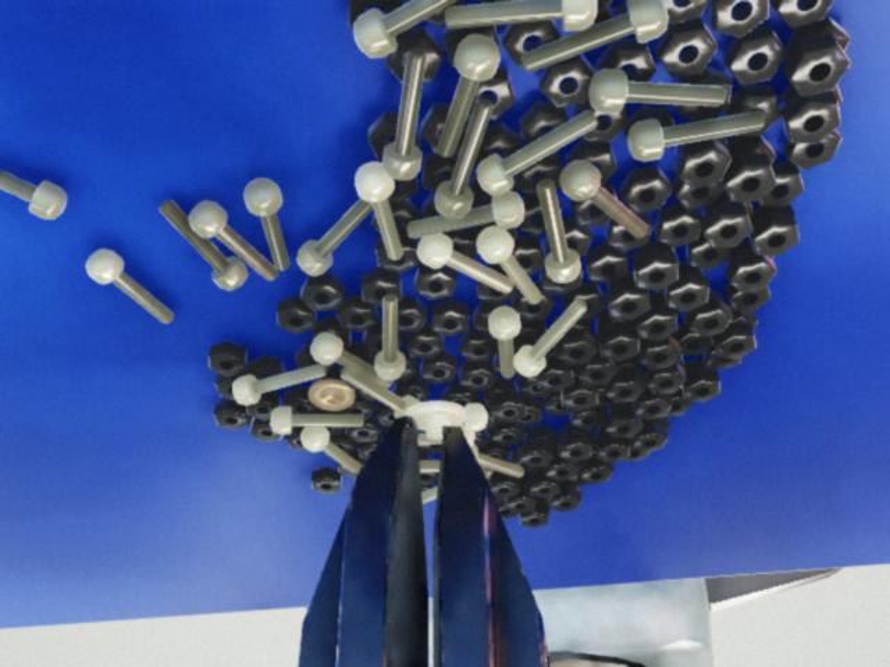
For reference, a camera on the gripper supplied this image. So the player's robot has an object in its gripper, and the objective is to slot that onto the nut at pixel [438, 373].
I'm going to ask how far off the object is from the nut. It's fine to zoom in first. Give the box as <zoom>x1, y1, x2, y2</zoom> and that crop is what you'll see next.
<zoom>350, 260, 560, 470</zoom>
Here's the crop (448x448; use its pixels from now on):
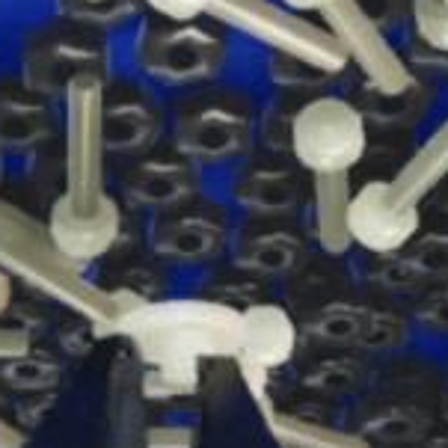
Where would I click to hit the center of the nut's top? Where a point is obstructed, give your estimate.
x=188, y=243
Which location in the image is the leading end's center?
x=181, y=325
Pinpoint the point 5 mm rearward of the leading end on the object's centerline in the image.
x=183, y=377
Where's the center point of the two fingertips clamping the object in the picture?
x=180, y=358
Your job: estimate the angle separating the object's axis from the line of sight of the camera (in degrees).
68 degrees
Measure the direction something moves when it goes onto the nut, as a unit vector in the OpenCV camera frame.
[0.00, -0.74, 0.67]
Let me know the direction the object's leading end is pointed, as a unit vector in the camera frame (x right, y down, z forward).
[-0.03, -0.89, 0.46]
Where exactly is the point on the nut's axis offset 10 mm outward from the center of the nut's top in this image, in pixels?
x=187, y=324
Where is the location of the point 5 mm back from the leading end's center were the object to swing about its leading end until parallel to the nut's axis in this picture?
x=181, y=370
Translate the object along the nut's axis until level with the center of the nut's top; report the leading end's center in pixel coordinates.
x=182, y=207
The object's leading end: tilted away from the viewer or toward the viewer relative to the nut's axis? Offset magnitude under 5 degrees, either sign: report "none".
Toward
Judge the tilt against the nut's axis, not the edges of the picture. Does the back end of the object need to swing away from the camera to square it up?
No
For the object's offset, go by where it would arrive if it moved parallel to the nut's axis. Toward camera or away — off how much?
5.4 mm toward the camera.
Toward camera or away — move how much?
5.4 mm away from the camera.
